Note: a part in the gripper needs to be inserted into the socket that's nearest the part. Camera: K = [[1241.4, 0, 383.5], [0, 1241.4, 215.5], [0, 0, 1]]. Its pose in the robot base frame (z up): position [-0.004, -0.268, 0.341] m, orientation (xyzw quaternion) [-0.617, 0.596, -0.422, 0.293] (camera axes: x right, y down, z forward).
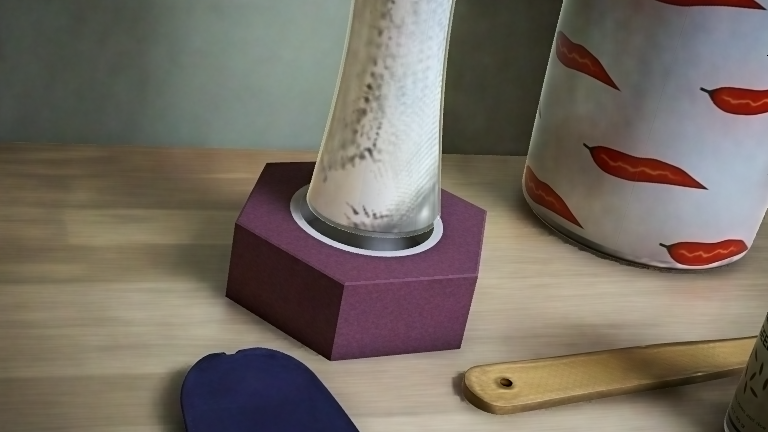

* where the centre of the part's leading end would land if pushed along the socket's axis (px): [371, 214]
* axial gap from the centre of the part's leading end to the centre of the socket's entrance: 4 mm

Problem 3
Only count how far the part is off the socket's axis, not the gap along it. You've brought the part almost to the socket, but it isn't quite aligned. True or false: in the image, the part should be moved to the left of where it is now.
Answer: True

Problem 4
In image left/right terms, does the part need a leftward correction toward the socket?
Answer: Yes
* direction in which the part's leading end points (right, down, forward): [-0.13, 0.89, 0.43]
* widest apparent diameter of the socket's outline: 136 px
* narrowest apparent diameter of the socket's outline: 65 px
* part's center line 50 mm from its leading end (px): [388, 105]

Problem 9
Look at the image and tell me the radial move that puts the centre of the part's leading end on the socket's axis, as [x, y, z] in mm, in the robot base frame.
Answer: [-0.9, 2.4, 0.0]

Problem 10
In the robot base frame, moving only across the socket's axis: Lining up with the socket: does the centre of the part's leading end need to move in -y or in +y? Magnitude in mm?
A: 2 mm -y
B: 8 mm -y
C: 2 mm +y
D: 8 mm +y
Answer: C

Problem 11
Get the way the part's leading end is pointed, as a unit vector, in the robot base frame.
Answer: [-0.05, -0.03, -1.00]
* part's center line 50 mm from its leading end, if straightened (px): [392, 108]
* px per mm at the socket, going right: 2.2
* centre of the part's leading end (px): [373, 207]

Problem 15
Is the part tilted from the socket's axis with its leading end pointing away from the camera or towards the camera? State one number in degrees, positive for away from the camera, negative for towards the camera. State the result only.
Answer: -3

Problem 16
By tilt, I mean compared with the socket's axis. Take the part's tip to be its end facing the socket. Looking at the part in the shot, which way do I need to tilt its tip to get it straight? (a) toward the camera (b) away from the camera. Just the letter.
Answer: b
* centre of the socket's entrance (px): [367, 215]

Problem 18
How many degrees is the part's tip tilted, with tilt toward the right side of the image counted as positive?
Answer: 2°

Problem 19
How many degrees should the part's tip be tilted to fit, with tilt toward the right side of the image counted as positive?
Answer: -2°
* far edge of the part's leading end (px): [378, 180]
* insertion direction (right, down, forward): [-0.17, 0.86, 0.47]
